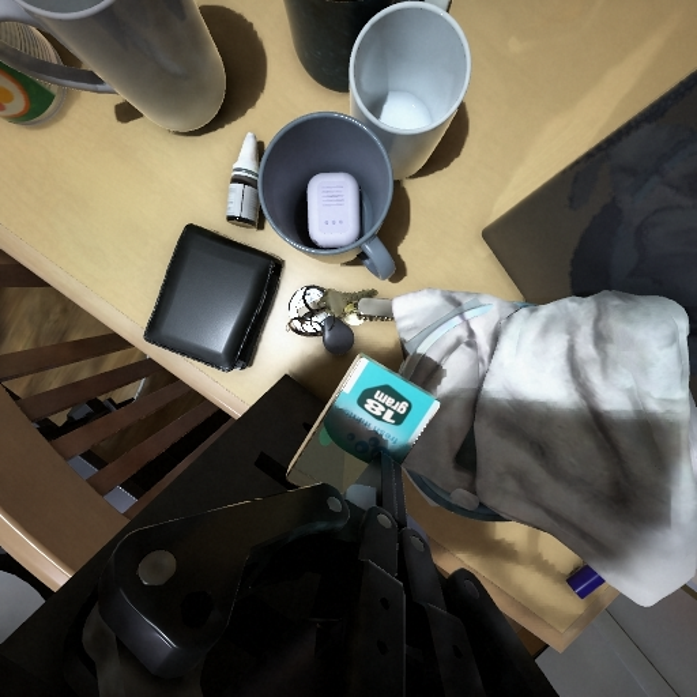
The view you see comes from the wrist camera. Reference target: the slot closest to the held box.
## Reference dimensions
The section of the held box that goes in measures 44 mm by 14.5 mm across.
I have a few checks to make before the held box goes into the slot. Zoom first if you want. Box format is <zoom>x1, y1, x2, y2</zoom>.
<zoom>160, 290, 500, 630</zoom>
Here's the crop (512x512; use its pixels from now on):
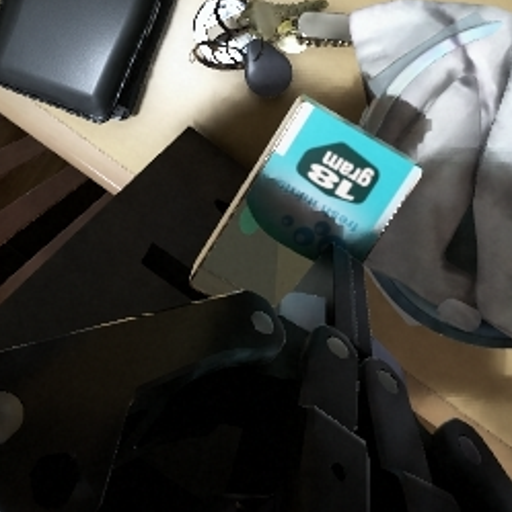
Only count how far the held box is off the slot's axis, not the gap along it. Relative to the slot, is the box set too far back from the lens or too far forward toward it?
Too far forward toward the lens, 5 mm.
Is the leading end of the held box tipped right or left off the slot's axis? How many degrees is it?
Right, 7 degrees
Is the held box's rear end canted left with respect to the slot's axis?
Yes
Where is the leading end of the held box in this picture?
[247, 305]
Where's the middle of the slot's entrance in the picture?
[198, 289]
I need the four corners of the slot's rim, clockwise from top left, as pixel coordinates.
[152, 241], [251, 313], [247, 340], [139, 262]
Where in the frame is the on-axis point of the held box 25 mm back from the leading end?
[286, 242]
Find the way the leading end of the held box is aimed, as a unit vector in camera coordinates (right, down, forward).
[-0.51, 0.85, 0.10]
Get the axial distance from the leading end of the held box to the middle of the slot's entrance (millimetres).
10 mm
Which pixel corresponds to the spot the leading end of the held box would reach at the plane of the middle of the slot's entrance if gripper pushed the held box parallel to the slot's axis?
[228, 329]
